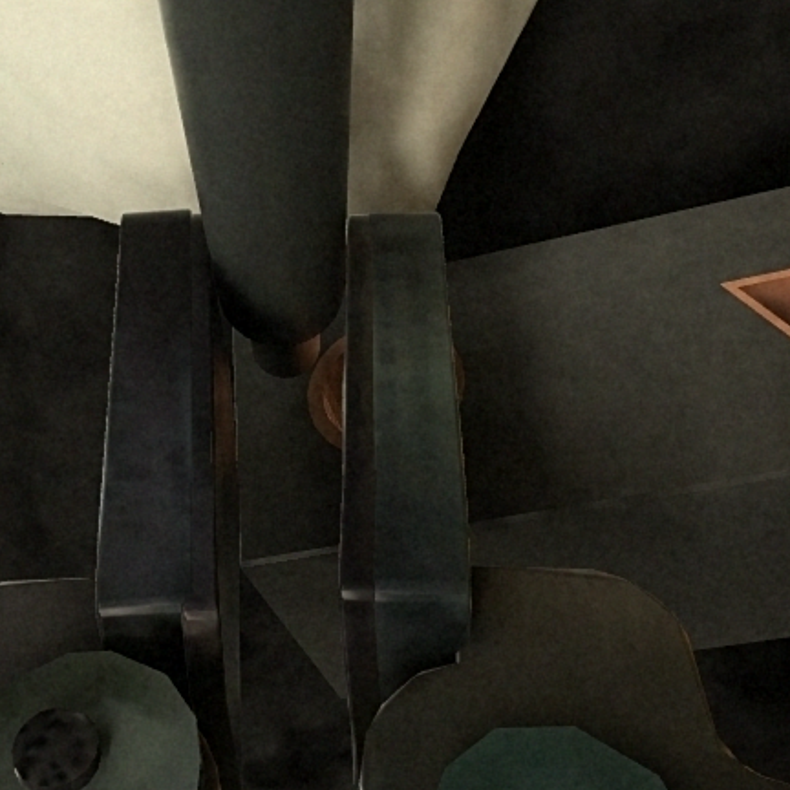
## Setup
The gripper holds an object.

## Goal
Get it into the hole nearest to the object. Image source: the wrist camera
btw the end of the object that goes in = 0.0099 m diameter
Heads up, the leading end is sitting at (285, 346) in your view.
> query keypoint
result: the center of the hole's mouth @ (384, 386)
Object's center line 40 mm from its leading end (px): (265, 100)
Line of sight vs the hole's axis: 34 degrees
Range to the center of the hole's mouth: 10.7 cm
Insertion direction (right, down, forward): [0.32, 0.59, 0.74]
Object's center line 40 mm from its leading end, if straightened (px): (108, 8)
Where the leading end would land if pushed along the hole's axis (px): (298, 369)

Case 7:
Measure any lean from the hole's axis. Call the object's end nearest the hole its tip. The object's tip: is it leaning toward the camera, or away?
away

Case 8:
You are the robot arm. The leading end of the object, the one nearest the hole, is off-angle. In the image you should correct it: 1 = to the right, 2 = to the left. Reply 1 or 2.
1

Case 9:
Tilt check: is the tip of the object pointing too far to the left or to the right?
left

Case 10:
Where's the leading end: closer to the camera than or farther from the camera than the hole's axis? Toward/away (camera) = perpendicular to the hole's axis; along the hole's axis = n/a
Farther
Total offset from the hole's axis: 0.0085 m
